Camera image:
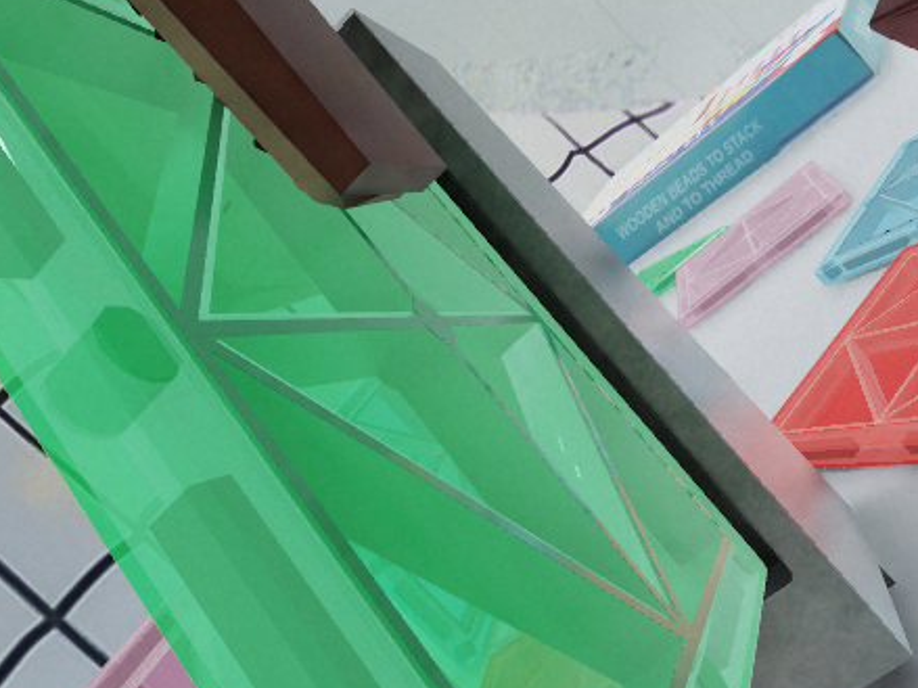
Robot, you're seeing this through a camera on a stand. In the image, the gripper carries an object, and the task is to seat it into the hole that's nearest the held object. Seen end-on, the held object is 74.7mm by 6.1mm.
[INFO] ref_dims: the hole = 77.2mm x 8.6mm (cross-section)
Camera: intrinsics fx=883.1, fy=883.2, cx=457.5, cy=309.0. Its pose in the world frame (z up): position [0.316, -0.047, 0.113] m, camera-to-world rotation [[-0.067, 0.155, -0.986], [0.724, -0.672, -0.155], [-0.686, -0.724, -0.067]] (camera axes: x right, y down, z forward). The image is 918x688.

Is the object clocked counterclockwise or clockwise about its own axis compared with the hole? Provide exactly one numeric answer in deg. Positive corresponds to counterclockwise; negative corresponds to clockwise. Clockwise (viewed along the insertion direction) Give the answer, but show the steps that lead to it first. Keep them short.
Across its leading end, its midline runs from (359, 125) to (745, 580)
Matched to the hole, that would run from (363, 121) to (739, 584)
So it's rolled about 1° counterclockwise
Final answer: 1
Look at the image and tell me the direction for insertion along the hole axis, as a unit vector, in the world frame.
[-0.96, 0.13, -0.24]
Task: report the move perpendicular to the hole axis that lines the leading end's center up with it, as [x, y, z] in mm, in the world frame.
[1.0, -1.8, -4.9]
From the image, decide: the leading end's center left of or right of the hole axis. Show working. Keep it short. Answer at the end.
Leading end at (536, 334), hole at (572, 363)
Gap along the axis ≈ 11.9 mm
Pushed straight in, it lands at (557, 326)
Its miss has a component of 15.4 px left
Scale that way ≈ 7.31 px/mm
Offset = 15.4 / 7.31 = 2.1 mm
Final answer: Left
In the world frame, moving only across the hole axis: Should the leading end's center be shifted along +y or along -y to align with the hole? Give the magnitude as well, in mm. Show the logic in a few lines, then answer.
Move right ≈ 2.1 mm, along [0.26, 0.72, -0.64]
Move down in the image ≈ 4.8 mm, along [0.10, -0.68, -0.73]
y: 2.1 × 0.72 + 4.8 × -0.68 = -1.8 mm
Final answer: -y, 1.8 mm
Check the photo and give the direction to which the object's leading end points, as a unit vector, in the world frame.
[-0.94, 0.12, -0.31]
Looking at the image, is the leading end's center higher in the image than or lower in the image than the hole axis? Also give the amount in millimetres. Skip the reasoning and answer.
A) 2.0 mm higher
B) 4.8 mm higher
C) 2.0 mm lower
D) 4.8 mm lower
B
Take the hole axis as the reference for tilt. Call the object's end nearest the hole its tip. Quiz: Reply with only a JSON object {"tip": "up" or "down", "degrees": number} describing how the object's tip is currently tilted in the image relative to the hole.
{"tip": "down", "degrees": 3}
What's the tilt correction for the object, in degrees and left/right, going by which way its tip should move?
3° left
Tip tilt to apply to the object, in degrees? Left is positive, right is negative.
+3°
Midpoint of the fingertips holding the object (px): (335, 231)
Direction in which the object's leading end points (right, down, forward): [0.37, 0.00, 0.93]
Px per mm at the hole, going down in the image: 7.4
